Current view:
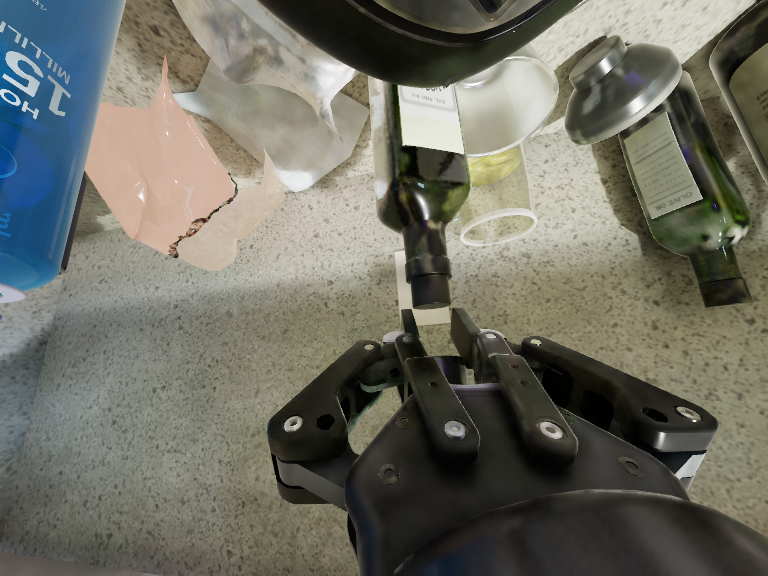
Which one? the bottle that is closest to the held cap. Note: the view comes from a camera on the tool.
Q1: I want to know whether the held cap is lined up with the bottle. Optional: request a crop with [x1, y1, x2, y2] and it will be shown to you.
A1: [380, 280, 480, 380]
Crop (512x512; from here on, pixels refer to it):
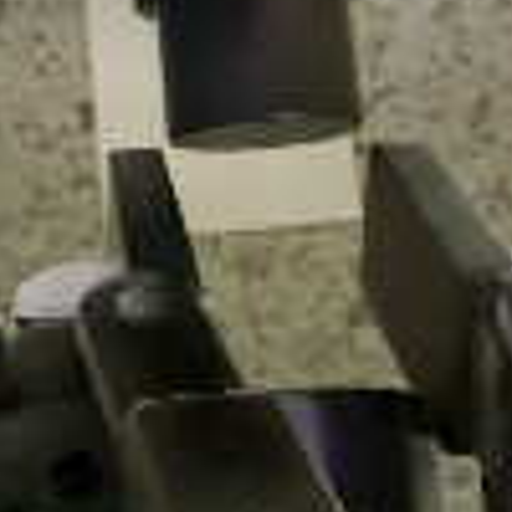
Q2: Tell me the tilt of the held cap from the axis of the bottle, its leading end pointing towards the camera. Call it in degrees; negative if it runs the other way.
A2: -10
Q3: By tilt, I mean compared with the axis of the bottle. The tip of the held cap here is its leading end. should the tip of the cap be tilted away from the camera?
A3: no
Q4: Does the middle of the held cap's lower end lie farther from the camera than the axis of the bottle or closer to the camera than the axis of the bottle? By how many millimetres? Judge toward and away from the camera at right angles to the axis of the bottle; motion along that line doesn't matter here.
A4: Unclear from this view: somewhere between 16.0 mm closer and 2.0 mm farther. A closer look or another angle would help.
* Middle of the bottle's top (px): [265, 136]
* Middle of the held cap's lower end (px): [295, 404]
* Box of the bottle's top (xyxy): [166, 117, 366, 152]
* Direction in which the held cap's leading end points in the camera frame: [-0.02, -0.92, 0.39]
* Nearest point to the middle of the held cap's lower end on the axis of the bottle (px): [294, 402]
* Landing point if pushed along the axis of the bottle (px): [264, 126]
